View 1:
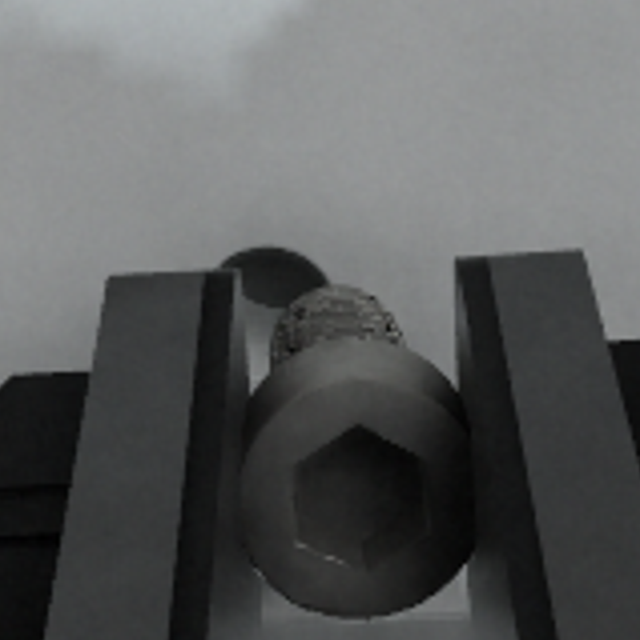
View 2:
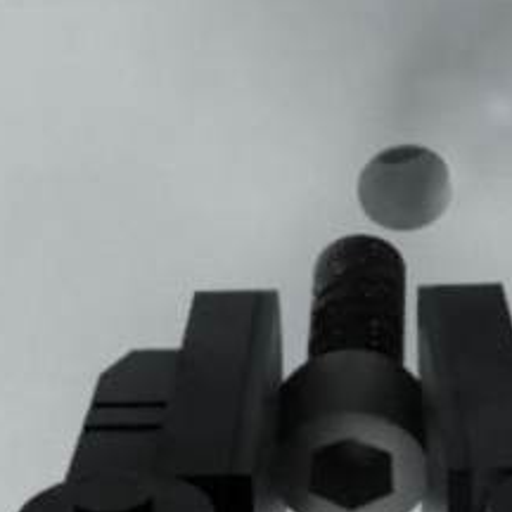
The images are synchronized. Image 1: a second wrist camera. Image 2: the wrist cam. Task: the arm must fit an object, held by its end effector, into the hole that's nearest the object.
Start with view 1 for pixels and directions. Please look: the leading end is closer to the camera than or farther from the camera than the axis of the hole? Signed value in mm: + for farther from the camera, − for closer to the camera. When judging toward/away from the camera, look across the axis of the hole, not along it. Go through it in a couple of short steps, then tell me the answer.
View 1: leading end at (337, 350), hole at (267, 314)
View 2: leading end at (359, 268), hole at (406, 188)
Let g be the gap along the axis, d the offset away from view 1's camera, and s the offset to the right in view 1
s ≈ 4.8 mm
In view 1 it looks 1.3 mm out along the axis: 0.34 g + 0.94 d - 0.04 s = 1.3
In view 2 it looks 6.4 mm out along the axis: 0.48 g - 0.82 d - 0.31 s = 6.4
Solving: g = 11.8 mm, d = -2.7 mm
So: -2.7
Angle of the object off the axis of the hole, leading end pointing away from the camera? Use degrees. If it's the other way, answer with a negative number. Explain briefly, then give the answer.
Leading end at (337, 350)
20 mm back along its center line: (353, 451)
If it were straight, that would be at (320, 481)
The difference has a component of 34.0 px closer to the camera
At about 17.49 px/mm, that's 34.0 / 17.49 = 1.9 mm
Its tail end leans asin(1.9 / 20) = 5° that way, so its leading end points farther from the camera
So: +5
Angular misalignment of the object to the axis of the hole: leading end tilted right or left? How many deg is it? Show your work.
Leading end at (337, 350)
20 mm back along its center line: (353, 451)
If it were straight, that would be at (320, 481)
The difference has a component of 27.6 px right
At about 18.74 px/mm, that's 27.6 / 18.74 = 1.5 mm
Its tail end leans asin(1.5 / 20) = 4° that way, so its leading end points left
So: 4° left
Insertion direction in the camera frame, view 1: [-0.01, -0.21, 0.98]
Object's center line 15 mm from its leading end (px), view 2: (355, 370)
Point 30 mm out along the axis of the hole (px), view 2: (437, 360)
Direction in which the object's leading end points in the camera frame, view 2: [0.06, -0.59, 0.81]
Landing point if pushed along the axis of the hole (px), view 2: (352, 206)
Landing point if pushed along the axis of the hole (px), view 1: (345, 287)
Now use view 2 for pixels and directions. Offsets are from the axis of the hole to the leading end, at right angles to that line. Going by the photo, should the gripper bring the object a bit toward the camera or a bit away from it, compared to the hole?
A bit toward the camera, 1.0 mm.
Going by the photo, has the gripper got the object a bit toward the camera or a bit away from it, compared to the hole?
A bit away from the camera, 1.0 mm.
